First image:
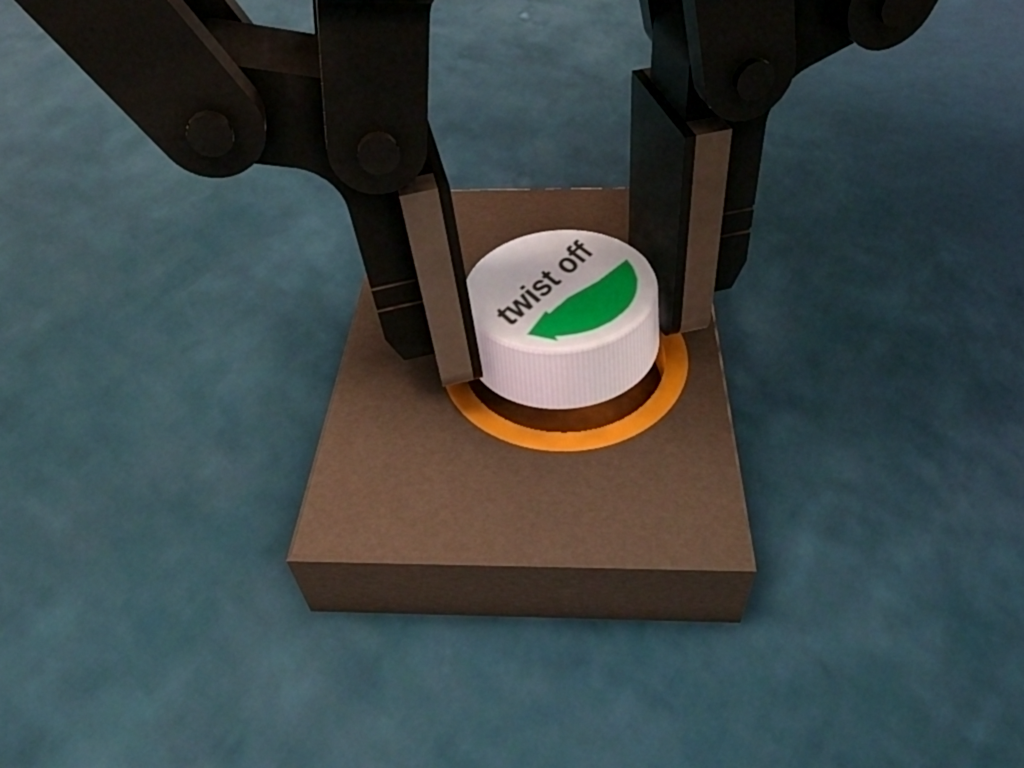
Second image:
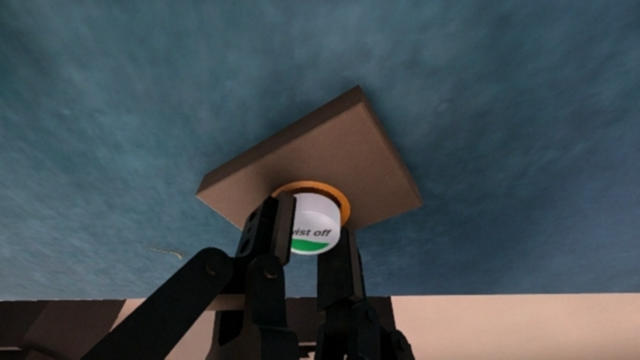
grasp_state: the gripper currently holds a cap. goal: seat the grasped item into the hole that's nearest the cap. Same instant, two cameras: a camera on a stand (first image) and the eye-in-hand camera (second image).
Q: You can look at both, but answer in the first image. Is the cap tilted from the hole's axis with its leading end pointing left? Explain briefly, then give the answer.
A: Leading end at (562, 340)
10 mm back along its center line: (559, 295)
If it were straight, that would be at (562, 296)
The difference has a component of 2.4 px left
At about 6.07 px/mm, that's 2.4 / 6.07 = 0.4 mm
Its tail end leans asin(0.4 / 10) = 2° that way, so its leading end points right
Answer: no

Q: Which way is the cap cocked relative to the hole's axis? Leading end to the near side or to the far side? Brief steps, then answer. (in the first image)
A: If it were straight, the cap would be seen about 46° from end-on
It's seen about 48° from end-on
Its tail end leans 48 - 46 = 2° to the far side, so its leading end points to the near side
Answer: near side

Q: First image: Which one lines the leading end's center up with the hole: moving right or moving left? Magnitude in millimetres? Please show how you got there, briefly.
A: Leading end at (562, 340), hole at (563, 354)
Gap along the axis ≈ 3.5 mm
Pushed straight in, it lands at (562, 354)
Its miss has a component of 0.7 px left
Scale that way ≈ 5.66 px/mm
Offset = 0.7 / 5.66 = 0.1 mm
Answer: 0.1 mm right
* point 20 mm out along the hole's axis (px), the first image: (562, 266)
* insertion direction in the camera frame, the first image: [0.05, 0.68, 0.73]
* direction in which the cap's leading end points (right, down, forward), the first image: [0.09, 0.71, 0.70]
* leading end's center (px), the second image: (308, 216)
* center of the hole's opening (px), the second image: (308, 211)
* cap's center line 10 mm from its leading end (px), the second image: (307, 231)
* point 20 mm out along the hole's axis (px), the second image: (306, 243)
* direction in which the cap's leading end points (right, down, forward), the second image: [0.01, -0.64, 0.77]
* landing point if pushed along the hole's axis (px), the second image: (308, 211)
